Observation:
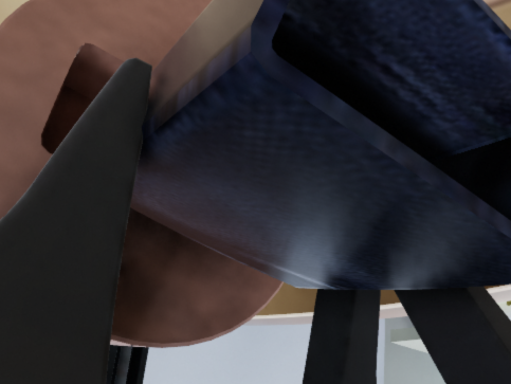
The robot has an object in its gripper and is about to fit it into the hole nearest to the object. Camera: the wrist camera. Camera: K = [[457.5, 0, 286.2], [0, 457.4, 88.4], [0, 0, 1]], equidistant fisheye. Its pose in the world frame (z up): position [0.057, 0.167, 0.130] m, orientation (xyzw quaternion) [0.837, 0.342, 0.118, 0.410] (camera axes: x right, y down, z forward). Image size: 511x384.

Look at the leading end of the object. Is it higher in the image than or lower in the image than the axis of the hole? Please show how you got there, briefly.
Leading end at (227, 186), hole at (164, 141)
Gap along the axis ≈ 8.5 mm
Pushed straight in, it lands at (201, 198)
Its miss has a component of 68.4 px toward the bottom of the picture
Scale that way ≈ 5.39 px/mm
Offset = 68.4 / 5.39 = 12.7 mm
Answer: lower
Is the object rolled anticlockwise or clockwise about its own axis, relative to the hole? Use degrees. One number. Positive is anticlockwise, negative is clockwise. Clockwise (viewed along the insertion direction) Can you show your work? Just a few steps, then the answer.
Across its leading end, its midline runs from (203, 246) to (250, 131)
Matched to the hole, that would run from (212, 250) to (242, 127)
So it's rolled about 8° clockwise
Answer: -8
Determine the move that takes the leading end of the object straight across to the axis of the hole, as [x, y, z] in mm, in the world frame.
[-10.1, 0.0, -7.7]
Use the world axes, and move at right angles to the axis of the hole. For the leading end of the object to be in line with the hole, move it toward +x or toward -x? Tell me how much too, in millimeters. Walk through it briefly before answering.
Move toward the bottom of the picture ≈ -12.7 mm, along [0.77, 0.00, 0.64]
Move further from the camera ≈ -0.5 mm, along [0.64, 0.00, -0.77]
x: -12.7 × 0.77 + -0.5 × 0.64 = -10.1 mm
Answer: 10.1 mm -x
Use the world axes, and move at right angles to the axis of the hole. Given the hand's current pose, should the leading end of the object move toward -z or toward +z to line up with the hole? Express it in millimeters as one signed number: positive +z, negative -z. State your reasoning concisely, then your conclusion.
Move toward the bottom of the picture ≈ -12.7 mm, along [0.77, 0.00, 0.64]
Move further from the camera ≈ -0.5 mm, along [0.64, 0.00, -0.77]
z: -12.7 × 0.64 + -0.5 × -0.77 = -7.7 mm
Answer: -7.7
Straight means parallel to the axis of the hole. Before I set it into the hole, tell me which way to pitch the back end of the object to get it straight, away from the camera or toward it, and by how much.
Away from the camera by 14°
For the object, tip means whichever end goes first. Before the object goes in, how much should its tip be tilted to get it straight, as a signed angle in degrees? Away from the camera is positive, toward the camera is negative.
-14°
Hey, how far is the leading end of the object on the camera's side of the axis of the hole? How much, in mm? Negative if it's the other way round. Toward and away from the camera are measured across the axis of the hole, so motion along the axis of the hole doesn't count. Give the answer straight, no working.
-0.5
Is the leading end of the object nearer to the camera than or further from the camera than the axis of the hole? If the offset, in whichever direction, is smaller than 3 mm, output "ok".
ok
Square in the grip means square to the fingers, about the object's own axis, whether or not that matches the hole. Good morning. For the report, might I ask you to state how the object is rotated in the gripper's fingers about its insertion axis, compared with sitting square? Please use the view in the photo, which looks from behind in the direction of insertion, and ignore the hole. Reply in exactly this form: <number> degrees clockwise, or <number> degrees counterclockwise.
8 degrees clockwise
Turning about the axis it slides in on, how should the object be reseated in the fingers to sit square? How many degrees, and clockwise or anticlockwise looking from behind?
8 degrees anticlockwise
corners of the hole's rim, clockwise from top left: (83, 38), (259, 136), (248, 237), (36, 146)
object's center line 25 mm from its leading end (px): (313, 157)
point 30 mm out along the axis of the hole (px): (268, 66)
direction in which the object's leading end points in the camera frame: [-0.54, 0.32, 0.78]
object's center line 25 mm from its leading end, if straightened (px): (334, 133)
